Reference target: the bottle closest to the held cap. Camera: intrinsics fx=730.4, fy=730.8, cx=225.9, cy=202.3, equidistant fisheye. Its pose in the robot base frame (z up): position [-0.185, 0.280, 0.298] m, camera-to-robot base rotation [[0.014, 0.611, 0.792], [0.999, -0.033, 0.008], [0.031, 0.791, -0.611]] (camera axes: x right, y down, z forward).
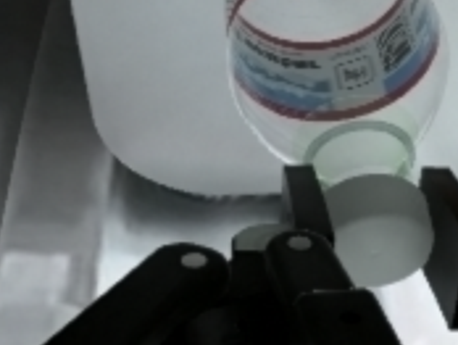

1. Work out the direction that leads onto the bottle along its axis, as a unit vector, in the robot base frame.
[0.00, 0.00, -1.00]
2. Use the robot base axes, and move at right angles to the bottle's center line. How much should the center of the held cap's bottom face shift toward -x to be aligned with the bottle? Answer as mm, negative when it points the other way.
-2.3
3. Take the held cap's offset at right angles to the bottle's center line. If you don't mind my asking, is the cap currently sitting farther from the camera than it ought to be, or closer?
closer
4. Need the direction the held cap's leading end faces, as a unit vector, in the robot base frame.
[0.10, 0.03, -0.99]
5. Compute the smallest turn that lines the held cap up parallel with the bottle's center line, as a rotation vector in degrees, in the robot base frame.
[-2, 6, 0]
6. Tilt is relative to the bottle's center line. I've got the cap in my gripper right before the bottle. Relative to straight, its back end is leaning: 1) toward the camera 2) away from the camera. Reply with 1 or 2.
1
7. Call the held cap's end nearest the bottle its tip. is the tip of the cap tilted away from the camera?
yes
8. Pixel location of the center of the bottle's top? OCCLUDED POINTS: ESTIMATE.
(359, 163)
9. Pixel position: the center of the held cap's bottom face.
(368, 216)
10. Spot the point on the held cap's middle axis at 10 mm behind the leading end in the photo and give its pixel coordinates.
(374, 250)
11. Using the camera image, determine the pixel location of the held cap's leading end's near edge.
(360, 175)
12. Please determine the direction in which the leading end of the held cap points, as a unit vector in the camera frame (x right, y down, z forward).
[0.00, -0.73, 0.68]
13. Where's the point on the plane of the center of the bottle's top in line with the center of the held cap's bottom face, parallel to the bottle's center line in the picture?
(357, 157)
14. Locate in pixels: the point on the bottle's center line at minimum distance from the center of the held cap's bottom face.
(370, 222)
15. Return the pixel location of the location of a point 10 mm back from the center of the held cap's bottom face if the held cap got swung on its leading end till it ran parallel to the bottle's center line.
(375, 252)
